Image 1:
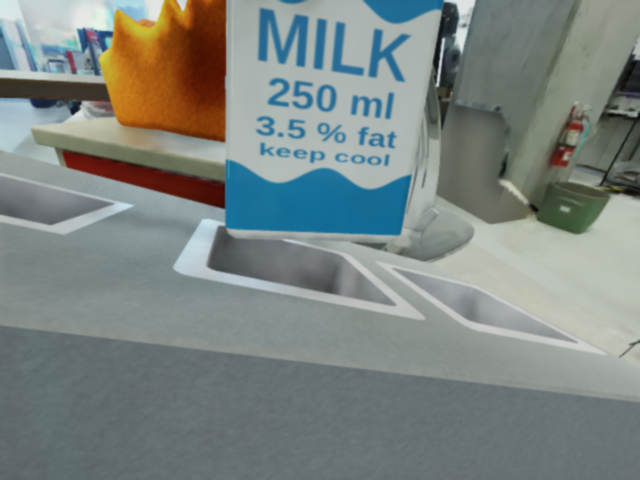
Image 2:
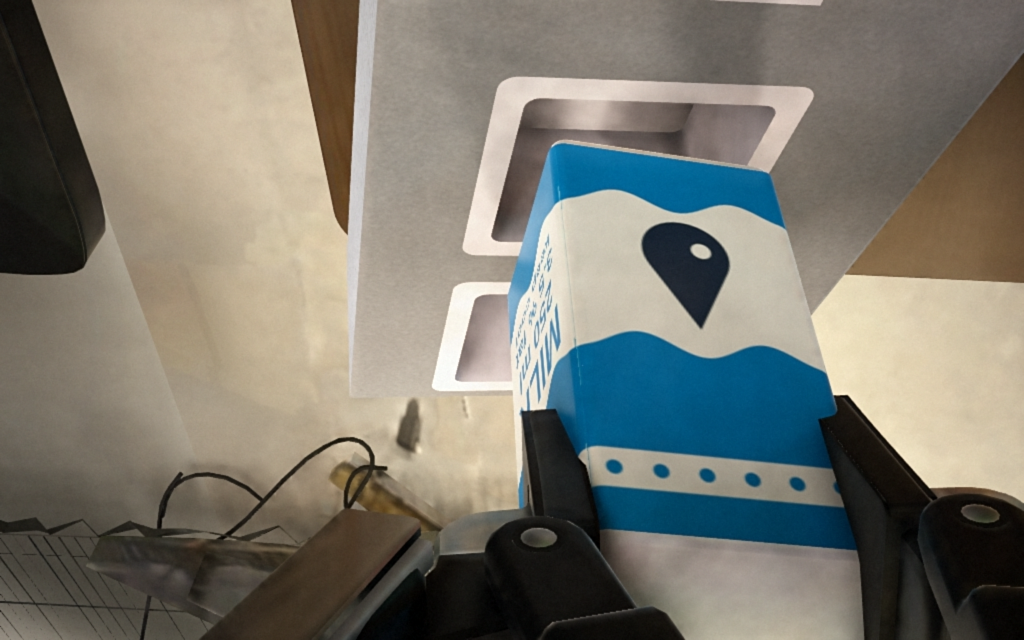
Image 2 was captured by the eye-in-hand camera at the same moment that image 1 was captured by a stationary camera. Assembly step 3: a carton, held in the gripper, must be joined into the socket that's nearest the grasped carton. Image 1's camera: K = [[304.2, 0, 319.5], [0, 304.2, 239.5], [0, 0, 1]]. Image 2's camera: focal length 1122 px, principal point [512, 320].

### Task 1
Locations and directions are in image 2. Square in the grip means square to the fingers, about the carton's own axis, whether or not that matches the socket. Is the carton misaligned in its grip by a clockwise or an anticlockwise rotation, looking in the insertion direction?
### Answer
Clockwise
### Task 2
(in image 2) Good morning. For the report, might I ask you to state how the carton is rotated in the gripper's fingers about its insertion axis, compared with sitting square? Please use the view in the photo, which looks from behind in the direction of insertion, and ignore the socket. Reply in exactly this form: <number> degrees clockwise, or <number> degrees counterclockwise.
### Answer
12 degrees clockwise
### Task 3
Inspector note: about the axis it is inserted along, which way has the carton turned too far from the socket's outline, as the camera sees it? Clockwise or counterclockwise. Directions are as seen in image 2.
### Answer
clockwise
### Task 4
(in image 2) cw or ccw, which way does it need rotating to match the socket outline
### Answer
ccw
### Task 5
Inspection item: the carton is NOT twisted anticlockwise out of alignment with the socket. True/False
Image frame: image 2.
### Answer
True
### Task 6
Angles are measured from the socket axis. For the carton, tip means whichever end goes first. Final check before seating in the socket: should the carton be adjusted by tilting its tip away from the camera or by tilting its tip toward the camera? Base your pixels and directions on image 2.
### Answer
It should be adjusted by tilting its tip 14° toward the camera.
